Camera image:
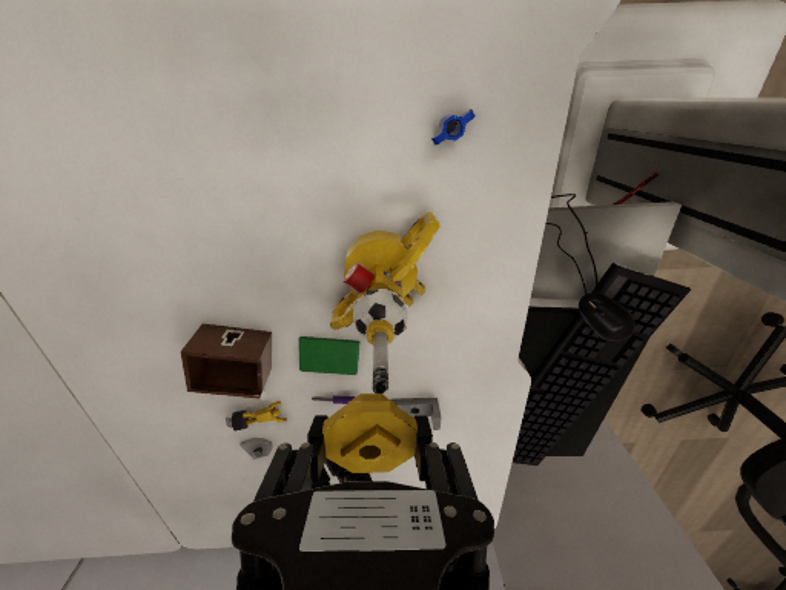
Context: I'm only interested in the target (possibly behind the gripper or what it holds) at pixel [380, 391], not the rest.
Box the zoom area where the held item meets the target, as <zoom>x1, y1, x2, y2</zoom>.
<zoom>310, 350, 470, 510</zoom>
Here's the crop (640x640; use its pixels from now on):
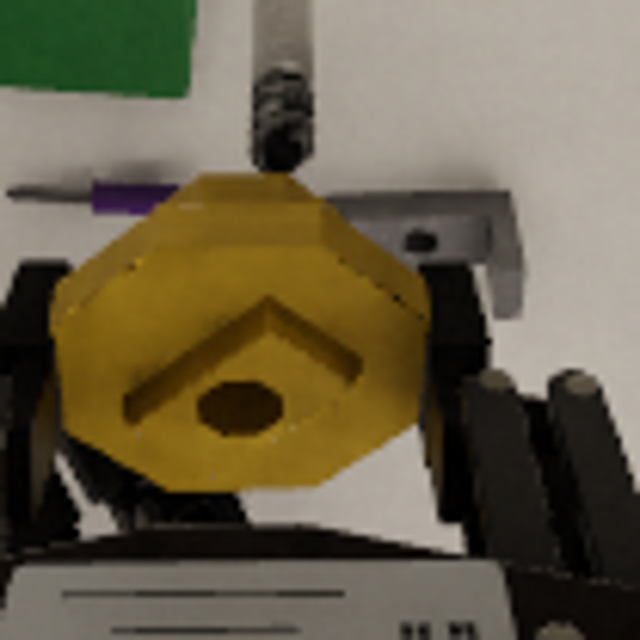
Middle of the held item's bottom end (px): [244, 243]
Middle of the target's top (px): [282, 163]
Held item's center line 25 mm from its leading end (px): [240, 398]
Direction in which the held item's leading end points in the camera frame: [-0.04, -0.49, 0.87]
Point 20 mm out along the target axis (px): [282, 272]
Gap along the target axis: 12.4 mm
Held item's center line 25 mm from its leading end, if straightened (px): [240, 400]
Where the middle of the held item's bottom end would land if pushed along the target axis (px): [246, 177]
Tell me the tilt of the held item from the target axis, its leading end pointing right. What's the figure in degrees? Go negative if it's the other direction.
0.0
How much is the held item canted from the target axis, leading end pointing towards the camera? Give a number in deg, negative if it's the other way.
-0.9
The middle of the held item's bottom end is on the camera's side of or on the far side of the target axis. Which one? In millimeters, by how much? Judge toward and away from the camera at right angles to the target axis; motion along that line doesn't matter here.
Far side, 3.0 mm
